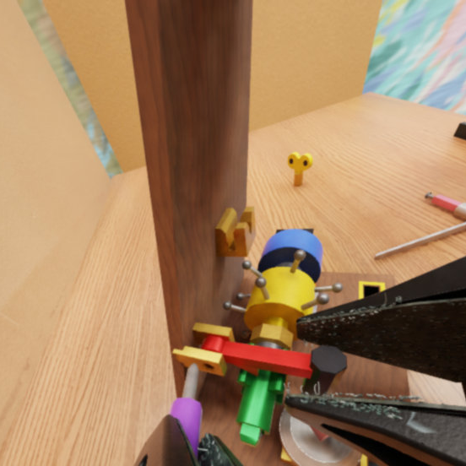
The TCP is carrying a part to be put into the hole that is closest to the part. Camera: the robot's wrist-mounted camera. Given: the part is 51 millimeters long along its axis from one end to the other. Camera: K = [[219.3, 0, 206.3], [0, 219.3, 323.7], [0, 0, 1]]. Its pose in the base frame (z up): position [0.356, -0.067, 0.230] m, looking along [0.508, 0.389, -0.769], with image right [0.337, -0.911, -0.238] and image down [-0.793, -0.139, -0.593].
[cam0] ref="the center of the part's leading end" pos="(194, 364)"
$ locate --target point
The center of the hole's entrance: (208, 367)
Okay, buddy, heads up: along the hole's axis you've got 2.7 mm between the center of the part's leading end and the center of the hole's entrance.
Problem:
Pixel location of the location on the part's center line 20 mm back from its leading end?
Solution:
(188, 396)
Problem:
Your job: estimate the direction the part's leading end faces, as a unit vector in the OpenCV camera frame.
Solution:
[0.08, -0.58, 0.81]
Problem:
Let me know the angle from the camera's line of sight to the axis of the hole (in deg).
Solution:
70
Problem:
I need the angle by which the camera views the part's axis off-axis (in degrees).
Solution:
47
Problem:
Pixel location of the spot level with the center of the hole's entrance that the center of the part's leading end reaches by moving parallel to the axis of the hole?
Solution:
(196, 360)
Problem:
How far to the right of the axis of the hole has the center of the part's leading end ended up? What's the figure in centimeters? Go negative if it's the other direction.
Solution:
-0.73
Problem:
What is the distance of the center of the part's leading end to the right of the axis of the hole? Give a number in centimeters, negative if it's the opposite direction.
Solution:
-0.73
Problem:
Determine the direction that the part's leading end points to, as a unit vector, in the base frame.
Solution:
[0.90, 0.32, -0.30]
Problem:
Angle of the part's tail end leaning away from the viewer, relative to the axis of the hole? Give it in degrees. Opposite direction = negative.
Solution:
-24
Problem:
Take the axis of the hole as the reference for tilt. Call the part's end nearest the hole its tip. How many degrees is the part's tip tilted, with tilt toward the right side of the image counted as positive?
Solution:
-10°
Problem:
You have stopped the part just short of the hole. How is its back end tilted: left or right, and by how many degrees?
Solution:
Right, 10°
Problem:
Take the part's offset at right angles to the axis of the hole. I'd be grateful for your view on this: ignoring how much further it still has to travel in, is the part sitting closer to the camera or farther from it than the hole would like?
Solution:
closer
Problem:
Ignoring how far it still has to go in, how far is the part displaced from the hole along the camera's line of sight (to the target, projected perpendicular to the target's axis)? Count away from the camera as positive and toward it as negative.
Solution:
-2.7 mm
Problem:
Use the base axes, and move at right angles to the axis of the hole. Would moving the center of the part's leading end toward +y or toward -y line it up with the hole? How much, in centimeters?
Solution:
0.56 cm -y
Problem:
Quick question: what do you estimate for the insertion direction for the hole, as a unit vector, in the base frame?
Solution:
[1.00, 0.00, 0.00]
